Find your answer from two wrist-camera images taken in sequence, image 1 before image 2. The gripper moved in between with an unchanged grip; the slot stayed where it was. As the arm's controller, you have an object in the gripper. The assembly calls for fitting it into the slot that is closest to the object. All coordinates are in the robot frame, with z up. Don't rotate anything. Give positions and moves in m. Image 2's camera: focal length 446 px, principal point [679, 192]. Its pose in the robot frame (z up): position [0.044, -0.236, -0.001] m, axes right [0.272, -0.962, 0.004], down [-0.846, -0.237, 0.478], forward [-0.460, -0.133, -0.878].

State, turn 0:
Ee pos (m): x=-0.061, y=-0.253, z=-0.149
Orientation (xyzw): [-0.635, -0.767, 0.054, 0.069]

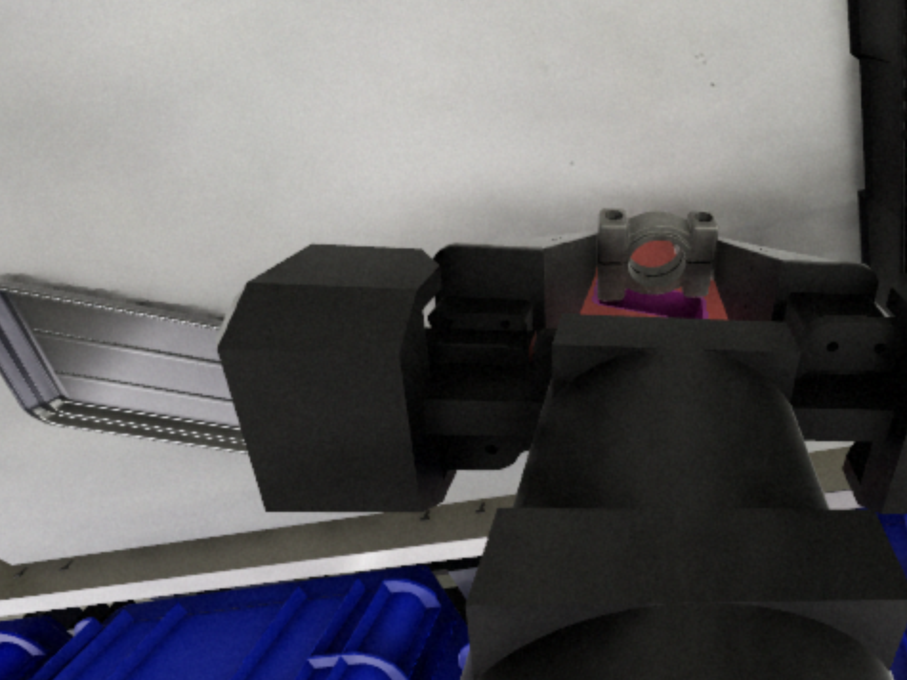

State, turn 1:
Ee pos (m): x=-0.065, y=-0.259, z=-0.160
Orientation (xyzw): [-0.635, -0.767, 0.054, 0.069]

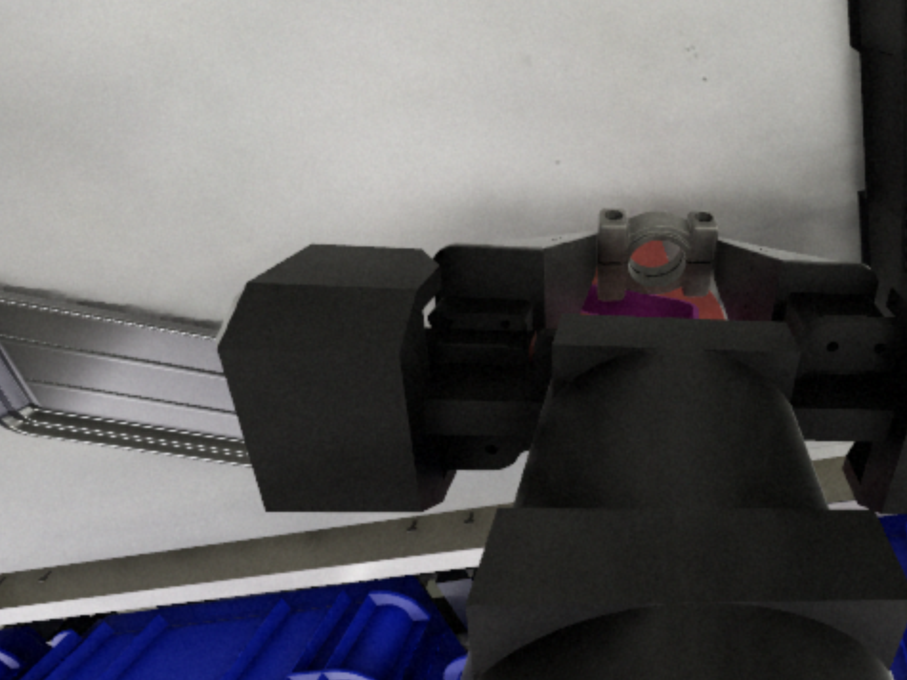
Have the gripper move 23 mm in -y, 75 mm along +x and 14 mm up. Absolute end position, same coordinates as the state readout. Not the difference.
x=0.010, y=-0.282, z=-0.146
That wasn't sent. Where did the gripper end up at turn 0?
x=-0.061, y=-0.253, z=-0.149
